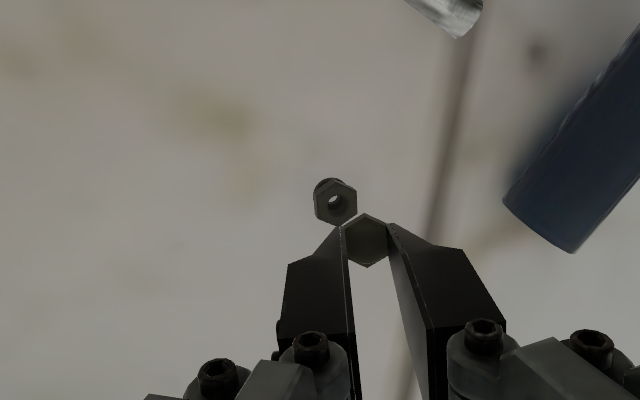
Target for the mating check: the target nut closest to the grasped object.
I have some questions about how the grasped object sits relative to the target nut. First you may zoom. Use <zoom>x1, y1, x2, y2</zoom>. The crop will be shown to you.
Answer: <zoom>260, 160, 400, 300</zoom>
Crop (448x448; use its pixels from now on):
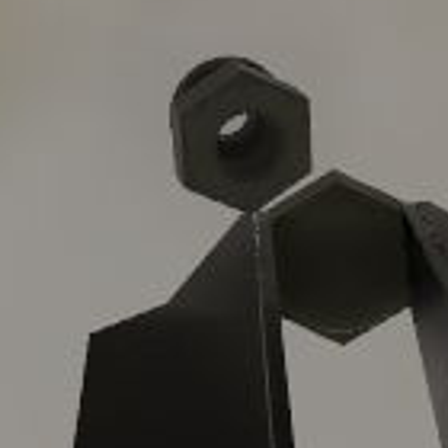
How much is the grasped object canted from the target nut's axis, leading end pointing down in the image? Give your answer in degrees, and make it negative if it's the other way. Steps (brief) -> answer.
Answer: Leading end at (336, 247)
10 mm back along its center line: (346, 292)
If it were straight, that would be at (373, 289)
The difference has a component of 2.0 px down in the image
At about 11.53 px/mm, that's 2.0 / 11.53 = 0.2 mm
Its tail end leans asin(0.2 / 10) = 1° that way, so its leading end points up in the image
=> -1
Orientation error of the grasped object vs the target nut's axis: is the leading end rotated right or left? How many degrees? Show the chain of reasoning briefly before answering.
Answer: Leading end at (336, 247)
10 mm back along its center line: (346, 292)
If it were straight, that would be at (373, 289)
The difference has a component of 25.9 px left
At about 11.86 px/mm, that's 25.9 / 11.86 = 2.2 mm
Its tail end leans asin(2.2 / 10) = 13° that way, so its leading end points right
=> right, 13°
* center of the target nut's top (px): (249, 145)
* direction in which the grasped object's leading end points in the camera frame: [0.00, -0.30, 0.96]
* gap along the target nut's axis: 30.5 mm
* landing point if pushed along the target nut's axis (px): (249, 147)
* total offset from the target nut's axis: 0.2 mm
